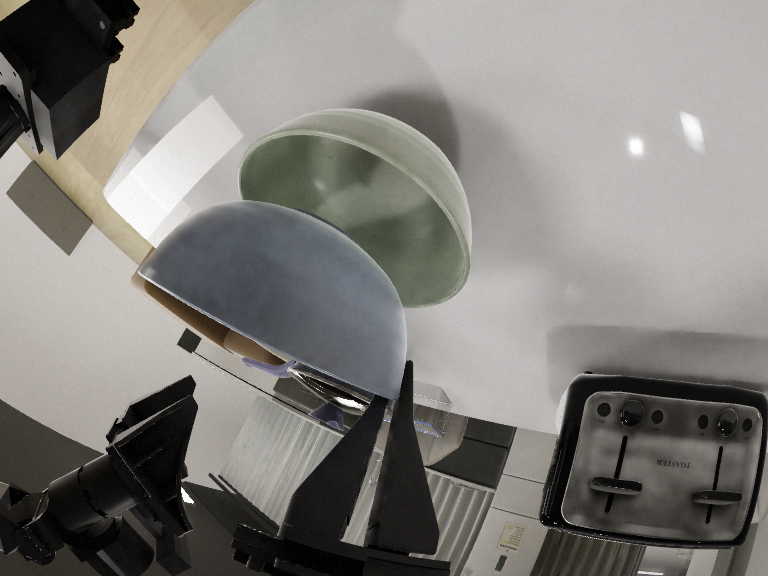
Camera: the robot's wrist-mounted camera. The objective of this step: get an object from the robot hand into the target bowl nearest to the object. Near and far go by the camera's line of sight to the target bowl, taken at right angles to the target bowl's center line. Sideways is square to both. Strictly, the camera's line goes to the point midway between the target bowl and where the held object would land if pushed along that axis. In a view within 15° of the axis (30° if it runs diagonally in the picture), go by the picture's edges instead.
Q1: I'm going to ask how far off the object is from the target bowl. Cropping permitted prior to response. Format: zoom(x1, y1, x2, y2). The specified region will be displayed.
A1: zoom(130, 50, 540, 460)
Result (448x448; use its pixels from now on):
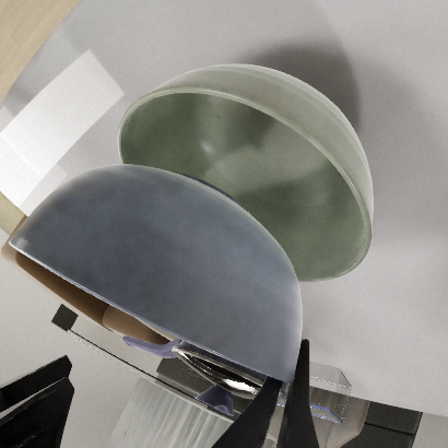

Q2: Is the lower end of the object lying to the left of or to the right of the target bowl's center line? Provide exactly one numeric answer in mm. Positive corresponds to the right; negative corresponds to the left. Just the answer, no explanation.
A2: -11.7

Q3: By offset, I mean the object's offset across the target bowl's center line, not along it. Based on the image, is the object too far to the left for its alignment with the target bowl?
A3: Yes

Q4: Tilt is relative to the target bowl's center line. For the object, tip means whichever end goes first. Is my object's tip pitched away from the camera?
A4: No.

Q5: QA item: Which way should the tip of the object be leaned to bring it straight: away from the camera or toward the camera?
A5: The tip should be leaned 8.2° away from the camera.
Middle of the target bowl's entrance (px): (233, 206)
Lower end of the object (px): (204, 204)
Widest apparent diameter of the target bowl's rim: 269 px
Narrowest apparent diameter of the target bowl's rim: 150 px
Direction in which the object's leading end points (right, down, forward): [0.39, -0.87, 0.30]
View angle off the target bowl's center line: 59.6 degrees
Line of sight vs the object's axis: 69.8 degrees
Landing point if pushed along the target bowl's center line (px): (210, 195)
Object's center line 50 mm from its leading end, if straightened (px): (149, 298)
